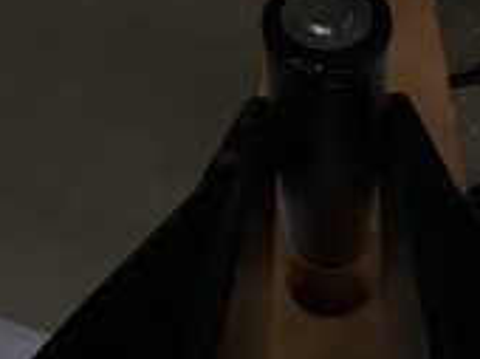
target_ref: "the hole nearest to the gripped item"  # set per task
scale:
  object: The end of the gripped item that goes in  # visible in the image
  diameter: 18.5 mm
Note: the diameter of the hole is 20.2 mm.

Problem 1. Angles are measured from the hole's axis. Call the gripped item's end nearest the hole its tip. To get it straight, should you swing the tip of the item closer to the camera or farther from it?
closer
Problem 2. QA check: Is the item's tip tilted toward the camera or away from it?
The tip is tilted 5° away from the camera.
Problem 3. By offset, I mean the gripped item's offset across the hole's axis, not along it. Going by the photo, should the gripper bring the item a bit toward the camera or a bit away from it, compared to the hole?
A bit toward the camera, 2 mm.
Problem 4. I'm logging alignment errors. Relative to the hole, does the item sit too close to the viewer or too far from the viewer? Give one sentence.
It sits too far from the viewer.
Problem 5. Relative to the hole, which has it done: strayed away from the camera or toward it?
away
